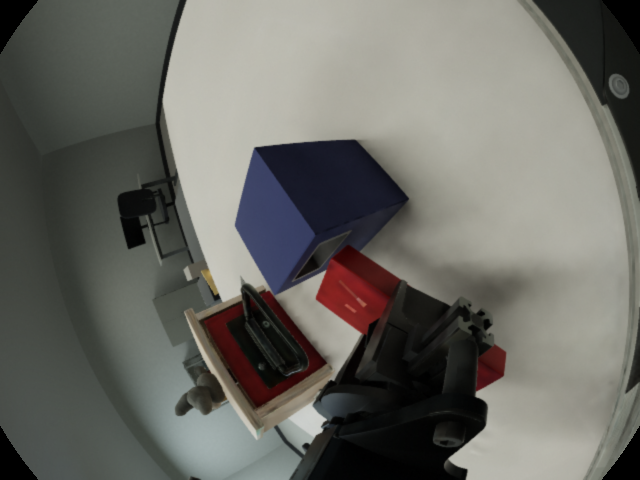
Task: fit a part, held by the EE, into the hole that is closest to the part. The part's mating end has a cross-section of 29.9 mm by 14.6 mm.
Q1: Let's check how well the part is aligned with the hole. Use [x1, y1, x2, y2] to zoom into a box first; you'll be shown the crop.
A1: [250, 210, 420, 380]
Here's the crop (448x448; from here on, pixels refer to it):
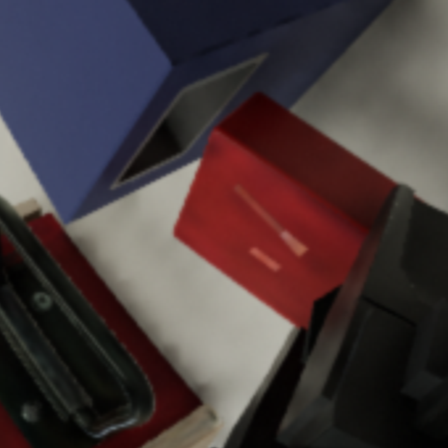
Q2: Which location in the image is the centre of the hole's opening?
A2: (183, 127)
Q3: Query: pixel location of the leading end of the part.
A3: (210, 163)
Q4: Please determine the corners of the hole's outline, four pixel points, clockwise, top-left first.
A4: (182, 93), (260, 60), (183, 151), (115, 185)
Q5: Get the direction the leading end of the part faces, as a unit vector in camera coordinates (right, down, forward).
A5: [-0.78, -0.55, 0.31]
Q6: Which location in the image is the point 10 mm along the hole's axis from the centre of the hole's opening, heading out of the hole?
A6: (215, 173)
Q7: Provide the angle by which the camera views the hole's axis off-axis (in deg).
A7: 77°
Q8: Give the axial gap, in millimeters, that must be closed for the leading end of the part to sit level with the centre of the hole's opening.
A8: 8 mm
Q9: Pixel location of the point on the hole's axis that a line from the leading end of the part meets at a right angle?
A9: (207, 162)
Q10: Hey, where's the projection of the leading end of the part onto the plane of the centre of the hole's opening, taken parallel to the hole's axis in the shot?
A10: (186, 128)
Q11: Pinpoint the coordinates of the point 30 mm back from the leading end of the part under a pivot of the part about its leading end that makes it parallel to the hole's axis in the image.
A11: (307, 303)
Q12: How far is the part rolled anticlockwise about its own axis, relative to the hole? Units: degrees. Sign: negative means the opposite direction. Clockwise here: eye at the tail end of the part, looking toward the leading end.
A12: -4
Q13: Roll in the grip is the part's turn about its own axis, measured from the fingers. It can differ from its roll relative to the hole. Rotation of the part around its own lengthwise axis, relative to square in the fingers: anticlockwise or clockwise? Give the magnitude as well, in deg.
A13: anticlockwise, 2°
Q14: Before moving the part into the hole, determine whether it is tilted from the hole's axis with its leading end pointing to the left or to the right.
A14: left
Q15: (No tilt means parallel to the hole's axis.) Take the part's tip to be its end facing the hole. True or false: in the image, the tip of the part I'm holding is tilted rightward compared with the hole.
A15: False
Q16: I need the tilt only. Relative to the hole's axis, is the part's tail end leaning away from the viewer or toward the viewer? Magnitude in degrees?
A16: toward, 3°
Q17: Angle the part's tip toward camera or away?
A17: toward
